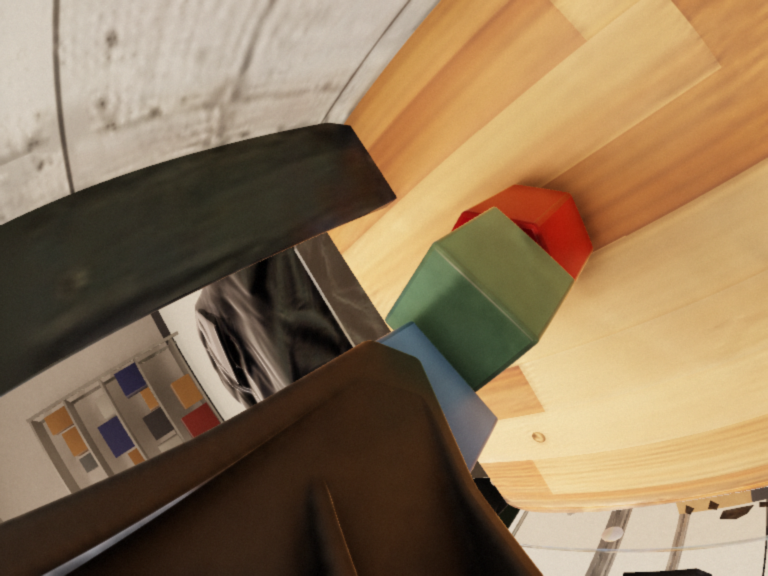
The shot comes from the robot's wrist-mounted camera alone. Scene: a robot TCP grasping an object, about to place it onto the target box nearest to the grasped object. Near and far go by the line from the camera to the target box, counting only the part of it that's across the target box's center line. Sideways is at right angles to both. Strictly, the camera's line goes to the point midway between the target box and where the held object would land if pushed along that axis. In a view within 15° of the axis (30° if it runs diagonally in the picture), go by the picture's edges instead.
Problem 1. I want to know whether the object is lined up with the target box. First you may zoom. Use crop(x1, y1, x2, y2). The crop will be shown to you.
crop(340, 216, 700, 576)
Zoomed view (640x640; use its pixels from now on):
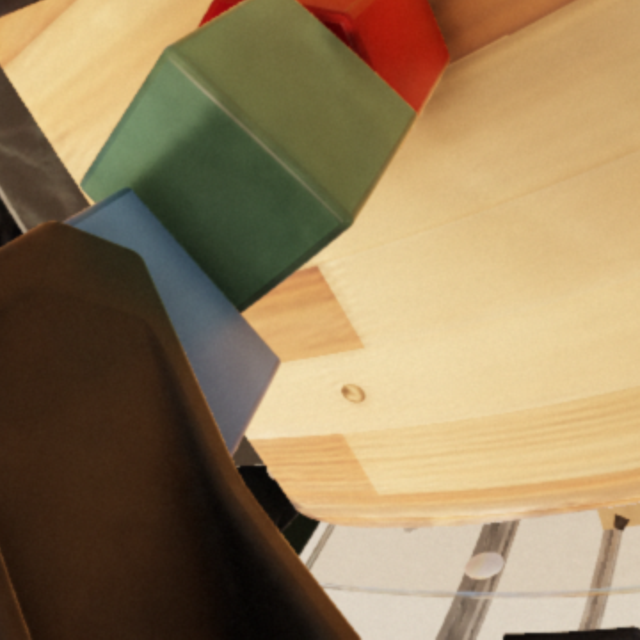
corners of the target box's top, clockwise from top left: [163, 43], [356, 226], [219, 333], [73, 186]
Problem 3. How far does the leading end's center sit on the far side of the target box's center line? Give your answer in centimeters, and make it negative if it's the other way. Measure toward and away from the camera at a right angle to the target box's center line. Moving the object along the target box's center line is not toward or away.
1.85
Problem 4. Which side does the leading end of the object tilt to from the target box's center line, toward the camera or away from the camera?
away
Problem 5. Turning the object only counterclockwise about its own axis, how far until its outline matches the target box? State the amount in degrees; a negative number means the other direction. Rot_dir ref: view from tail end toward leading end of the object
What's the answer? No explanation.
4
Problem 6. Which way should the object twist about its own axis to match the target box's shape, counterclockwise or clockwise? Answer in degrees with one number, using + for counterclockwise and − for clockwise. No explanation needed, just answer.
4
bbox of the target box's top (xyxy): [73, 43, 356, 333]
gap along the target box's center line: 0.67 cm
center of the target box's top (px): [196, 204]
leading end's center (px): [136, 329]
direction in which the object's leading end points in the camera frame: [0.49, -0.17, 0.86]
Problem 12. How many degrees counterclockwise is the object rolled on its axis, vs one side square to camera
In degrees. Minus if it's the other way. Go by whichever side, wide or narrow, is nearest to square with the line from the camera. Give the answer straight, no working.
-6
